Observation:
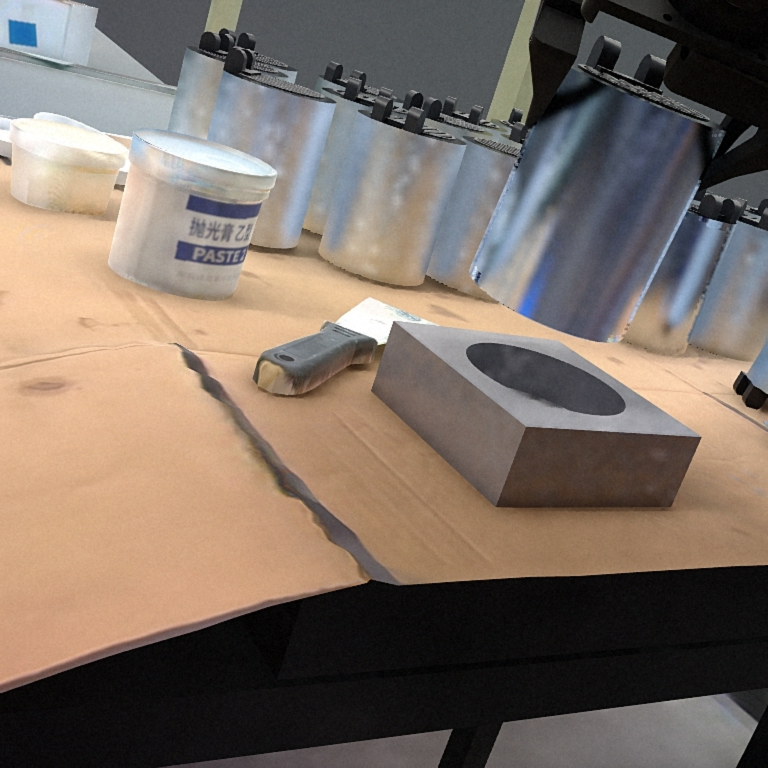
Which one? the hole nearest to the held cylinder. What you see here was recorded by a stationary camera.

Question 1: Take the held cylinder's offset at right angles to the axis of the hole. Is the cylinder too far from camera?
Yes
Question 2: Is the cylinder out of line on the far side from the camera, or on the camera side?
On the far side from the camera, 5.4 mm.
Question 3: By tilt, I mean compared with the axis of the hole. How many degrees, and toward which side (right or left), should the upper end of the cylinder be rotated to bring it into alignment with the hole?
4.5° to the left
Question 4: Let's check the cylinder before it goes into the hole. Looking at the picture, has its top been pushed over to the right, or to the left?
Right
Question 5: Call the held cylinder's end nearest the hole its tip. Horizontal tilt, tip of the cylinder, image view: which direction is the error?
Left
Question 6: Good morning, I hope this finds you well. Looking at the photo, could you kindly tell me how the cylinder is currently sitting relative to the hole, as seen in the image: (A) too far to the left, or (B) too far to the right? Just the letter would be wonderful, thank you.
A
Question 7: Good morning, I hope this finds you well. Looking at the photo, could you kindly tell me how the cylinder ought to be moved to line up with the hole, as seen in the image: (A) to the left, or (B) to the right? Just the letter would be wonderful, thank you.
B
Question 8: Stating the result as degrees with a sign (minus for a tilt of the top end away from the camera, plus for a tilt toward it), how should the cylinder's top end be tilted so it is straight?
-2.3°
